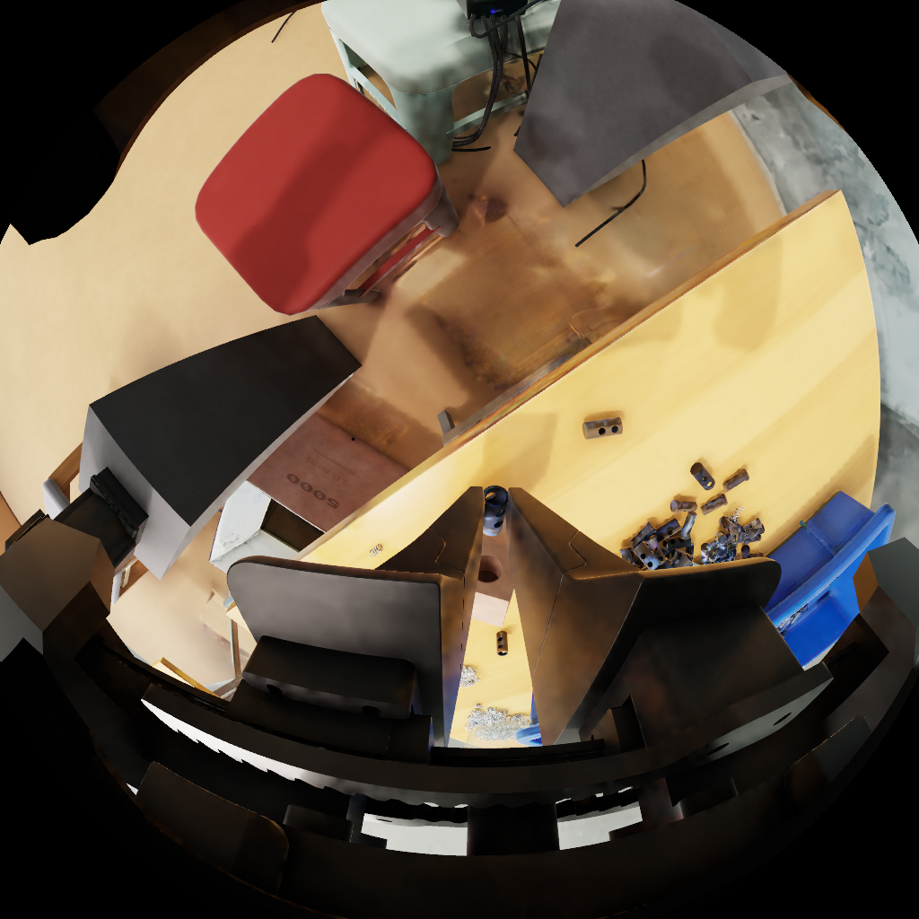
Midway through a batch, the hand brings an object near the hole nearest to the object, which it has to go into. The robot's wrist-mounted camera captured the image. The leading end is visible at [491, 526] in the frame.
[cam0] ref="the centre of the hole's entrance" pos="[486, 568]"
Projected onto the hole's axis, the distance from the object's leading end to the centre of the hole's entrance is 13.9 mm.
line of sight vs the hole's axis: 32.0°
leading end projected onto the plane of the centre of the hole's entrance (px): [488, 548]
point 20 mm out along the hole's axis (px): [490, 535]
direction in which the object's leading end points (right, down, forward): [0.00, 0.66, 0.75]

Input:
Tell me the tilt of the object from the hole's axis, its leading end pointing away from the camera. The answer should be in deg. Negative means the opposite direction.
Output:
8.3

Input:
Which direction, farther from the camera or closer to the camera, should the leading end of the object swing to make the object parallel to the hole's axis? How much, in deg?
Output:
closer, 8.3°
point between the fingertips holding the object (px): [491, 502]
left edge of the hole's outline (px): [470, 566]

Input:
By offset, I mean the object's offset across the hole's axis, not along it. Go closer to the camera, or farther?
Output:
Closer.

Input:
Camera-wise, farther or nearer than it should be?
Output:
Farther
